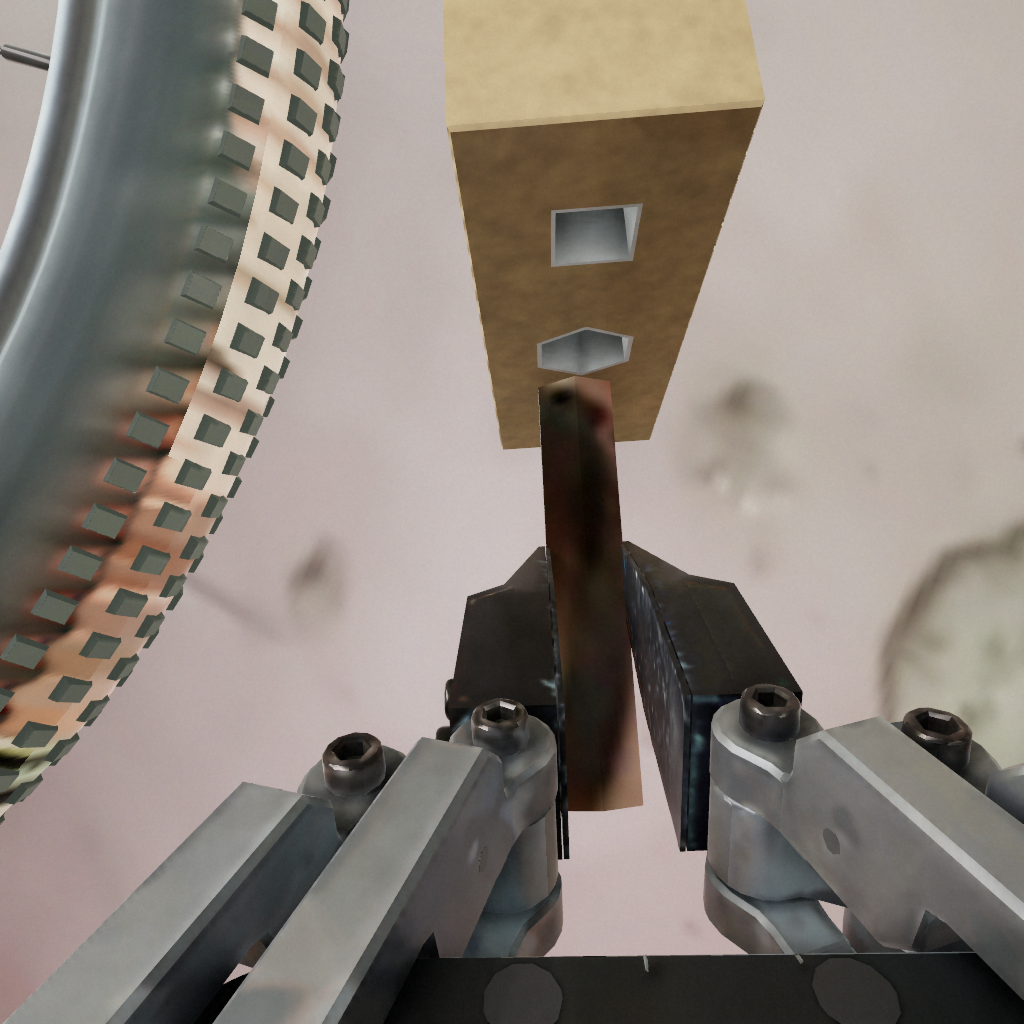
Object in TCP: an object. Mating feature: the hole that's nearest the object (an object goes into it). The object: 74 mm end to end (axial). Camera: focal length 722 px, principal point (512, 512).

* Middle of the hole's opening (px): (584, 352)
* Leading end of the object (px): (573, 392)
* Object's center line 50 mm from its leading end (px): (600, 657)
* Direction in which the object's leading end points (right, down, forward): [-0.07, -0.96, 0.26]
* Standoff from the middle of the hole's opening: 8.0 mm
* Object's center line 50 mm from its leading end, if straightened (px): (595, 656)
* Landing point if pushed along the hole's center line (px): (570, 354)
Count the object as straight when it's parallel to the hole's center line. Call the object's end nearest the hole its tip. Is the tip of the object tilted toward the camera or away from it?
toward
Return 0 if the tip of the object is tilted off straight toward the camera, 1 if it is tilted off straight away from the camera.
0
